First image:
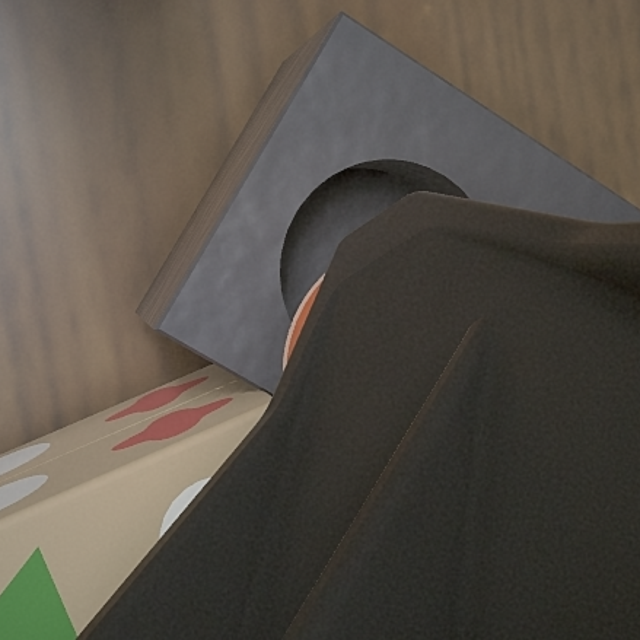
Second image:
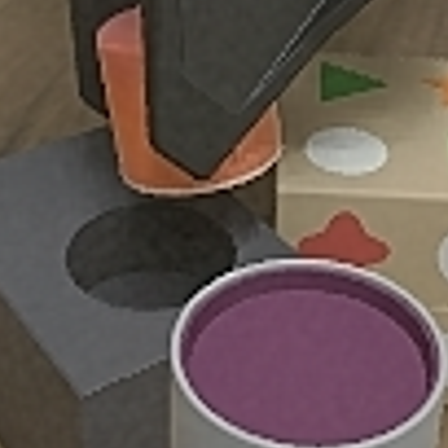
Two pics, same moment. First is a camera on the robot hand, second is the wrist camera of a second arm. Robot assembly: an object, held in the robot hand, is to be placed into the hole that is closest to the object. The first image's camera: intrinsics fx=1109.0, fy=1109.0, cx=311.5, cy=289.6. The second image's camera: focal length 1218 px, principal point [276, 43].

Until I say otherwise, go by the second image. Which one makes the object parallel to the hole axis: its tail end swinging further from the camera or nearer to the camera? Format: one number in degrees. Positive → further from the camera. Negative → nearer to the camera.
-11
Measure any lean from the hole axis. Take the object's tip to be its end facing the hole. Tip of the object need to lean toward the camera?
No
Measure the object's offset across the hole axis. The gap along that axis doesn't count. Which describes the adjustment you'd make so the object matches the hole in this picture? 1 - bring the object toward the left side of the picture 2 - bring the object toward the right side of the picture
1
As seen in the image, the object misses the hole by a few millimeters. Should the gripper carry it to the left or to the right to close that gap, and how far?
To the left, 8.4 mm
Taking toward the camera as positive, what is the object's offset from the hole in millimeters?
-7.0 mm
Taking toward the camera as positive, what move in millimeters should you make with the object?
7.0 mm
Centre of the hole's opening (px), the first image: [389, 271]
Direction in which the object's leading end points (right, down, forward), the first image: [-0.44, -0.12, 0.89]
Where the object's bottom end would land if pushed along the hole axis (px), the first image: [357, 350]
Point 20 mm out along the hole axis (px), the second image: [150, 154]
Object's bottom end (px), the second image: [201, 159]
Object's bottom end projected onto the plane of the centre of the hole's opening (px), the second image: [200, 227]
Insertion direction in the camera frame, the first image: [-0.21, -0.04, 0.98]
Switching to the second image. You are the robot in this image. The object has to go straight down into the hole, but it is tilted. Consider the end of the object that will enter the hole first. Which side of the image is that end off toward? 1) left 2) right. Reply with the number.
2
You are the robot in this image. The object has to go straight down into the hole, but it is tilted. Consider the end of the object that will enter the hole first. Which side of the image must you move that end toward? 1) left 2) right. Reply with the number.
1
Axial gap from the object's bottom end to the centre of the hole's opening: 14.4 mm
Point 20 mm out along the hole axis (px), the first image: [440, 274]
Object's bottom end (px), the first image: [389, 361]
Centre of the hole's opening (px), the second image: [151, 253]
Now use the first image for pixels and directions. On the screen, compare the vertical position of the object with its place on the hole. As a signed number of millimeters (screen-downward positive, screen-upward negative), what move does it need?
-10.8 mm
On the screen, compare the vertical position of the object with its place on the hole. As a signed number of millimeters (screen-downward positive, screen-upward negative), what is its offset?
+10.8 mm
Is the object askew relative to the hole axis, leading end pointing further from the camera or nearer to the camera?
Nearer
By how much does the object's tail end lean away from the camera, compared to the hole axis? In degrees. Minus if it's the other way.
14
